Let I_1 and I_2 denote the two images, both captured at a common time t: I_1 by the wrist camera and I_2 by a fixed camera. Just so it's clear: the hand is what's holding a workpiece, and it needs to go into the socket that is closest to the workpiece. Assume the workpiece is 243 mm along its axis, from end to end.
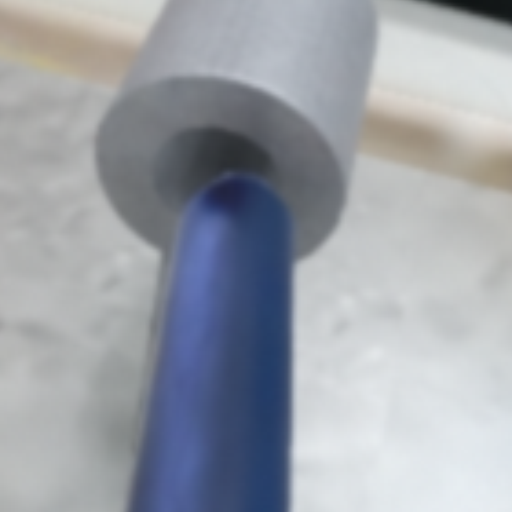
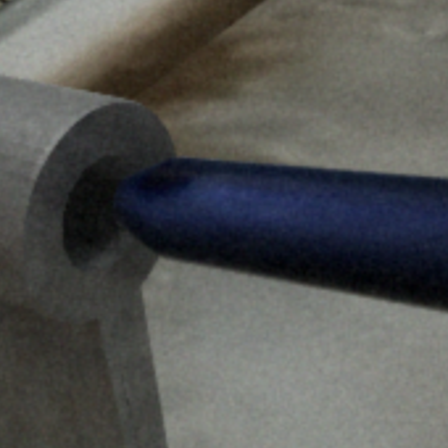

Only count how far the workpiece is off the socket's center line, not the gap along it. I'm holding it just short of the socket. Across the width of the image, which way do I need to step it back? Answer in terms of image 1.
To the left.

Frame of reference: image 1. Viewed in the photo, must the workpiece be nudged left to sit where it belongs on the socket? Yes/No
Yes

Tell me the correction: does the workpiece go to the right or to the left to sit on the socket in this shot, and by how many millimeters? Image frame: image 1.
To the left, 2.3 millimeters

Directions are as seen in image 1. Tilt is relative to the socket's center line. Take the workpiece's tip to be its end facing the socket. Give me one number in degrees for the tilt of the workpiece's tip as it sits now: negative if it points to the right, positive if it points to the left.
+8°

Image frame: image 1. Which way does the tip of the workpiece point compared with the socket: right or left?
Left

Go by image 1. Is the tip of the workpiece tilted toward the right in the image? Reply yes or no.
no

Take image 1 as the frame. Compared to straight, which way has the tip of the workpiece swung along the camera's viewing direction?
Away from the camera

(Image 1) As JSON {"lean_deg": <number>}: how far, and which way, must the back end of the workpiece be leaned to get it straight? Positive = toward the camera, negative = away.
{"lean_deg": -4}
